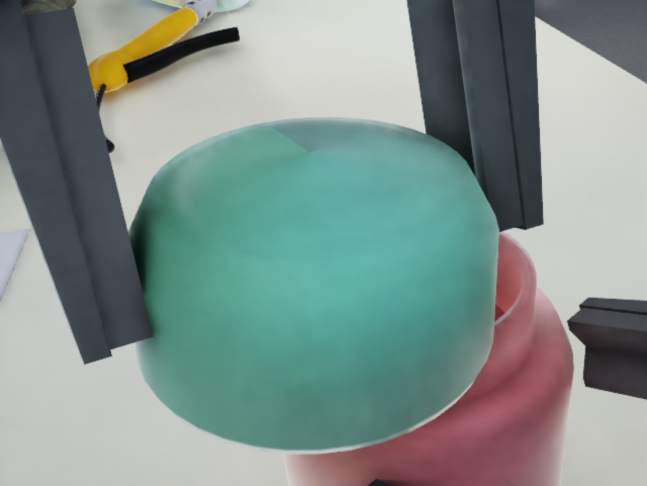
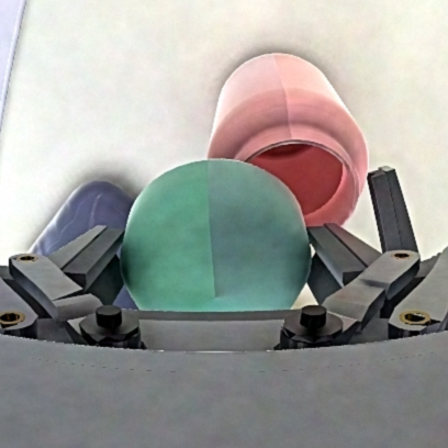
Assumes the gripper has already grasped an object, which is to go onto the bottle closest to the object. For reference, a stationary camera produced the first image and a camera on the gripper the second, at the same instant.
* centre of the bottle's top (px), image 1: [416, 275]
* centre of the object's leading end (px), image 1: [316, 328]
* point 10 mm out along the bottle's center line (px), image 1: [415, 241]
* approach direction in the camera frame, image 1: [0.09, 0.82, 0.56]
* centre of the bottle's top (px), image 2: [293, 196]
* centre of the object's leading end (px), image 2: [215, 232]
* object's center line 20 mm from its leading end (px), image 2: [215, 261]
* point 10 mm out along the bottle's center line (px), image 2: [295, 209]
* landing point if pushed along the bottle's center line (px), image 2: [216, 223]
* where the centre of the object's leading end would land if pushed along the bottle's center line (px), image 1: [320, 356]
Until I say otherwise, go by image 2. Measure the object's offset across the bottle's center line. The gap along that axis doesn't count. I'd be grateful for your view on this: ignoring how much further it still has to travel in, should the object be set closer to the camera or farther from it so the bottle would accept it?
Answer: closer
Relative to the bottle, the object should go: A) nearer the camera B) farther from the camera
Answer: A
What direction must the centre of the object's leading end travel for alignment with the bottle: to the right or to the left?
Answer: right
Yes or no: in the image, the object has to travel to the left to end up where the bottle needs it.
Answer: No
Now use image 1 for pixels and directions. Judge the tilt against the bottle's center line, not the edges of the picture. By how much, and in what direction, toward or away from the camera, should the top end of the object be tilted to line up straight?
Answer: 2° toward the camera
